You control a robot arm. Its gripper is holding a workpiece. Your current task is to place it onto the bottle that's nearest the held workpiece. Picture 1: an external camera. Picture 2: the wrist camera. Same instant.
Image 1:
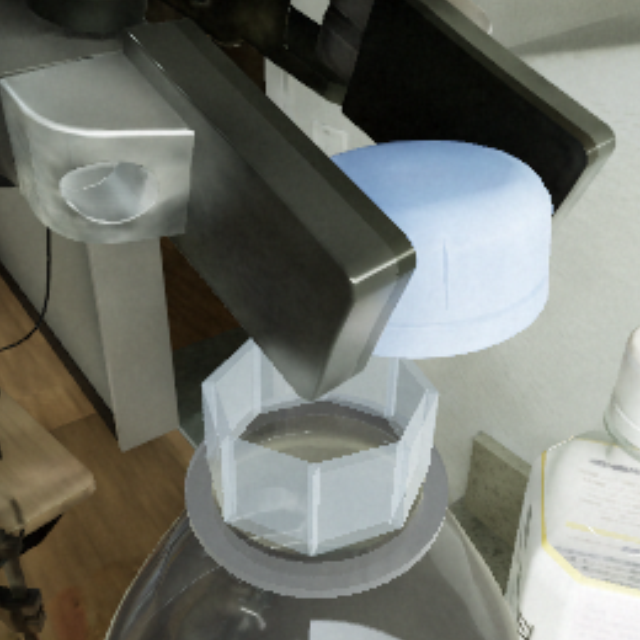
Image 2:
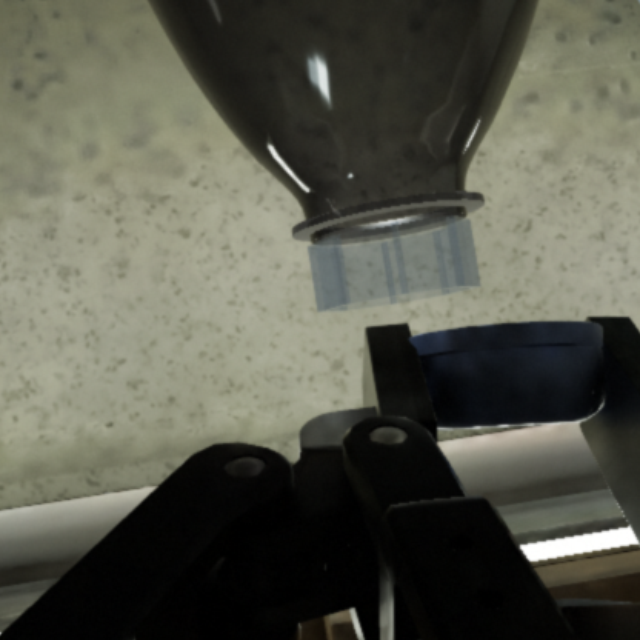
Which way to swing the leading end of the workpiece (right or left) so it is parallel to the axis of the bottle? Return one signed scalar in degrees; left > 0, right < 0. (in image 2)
4
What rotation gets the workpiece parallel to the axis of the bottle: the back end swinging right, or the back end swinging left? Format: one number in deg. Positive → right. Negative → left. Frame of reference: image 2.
4
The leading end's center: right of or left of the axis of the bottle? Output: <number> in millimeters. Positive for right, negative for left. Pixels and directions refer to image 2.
15.3
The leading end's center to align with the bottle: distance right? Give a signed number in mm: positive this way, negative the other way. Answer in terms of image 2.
-15.3
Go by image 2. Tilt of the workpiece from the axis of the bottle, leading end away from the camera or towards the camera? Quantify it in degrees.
Away, 5°
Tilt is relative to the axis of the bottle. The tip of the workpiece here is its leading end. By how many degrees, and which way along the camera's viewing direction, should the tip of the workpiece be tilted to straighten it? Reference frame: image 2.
5° toward the camera
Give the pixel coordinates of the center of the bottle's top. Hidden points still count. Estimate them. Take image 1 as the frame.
(322, 387)
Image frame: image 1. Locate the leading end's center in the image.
(415, 285)
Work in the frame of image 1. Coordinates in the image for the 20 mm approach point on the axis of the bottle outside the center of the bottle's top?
(325, 226)
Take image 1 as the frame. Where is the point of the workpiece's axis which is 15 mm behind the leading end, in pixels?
(411, 170)
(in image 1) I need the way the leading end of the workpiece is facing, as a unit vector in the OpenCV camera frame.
[0.06, 0.90, 0.44]
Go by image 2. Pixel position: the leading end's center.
(500, 333)
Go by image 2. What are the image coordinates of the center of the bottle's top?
(399, 300)
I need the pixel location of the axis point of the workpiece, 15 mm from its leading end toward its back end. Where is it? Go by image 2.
(507, 425)
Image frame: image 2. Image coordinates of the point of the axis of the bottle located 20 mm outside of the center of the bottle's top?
(417, 420)
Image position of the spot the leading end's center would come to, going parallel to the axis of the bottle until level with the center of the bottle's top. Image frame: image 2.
(492, 286)
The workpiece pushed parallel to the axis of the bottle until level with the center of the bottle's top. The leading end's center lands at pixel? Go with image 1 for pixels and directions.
(411, 338)
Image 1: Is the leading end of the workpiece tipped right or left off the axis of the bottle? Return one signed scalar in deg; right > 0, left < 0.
7
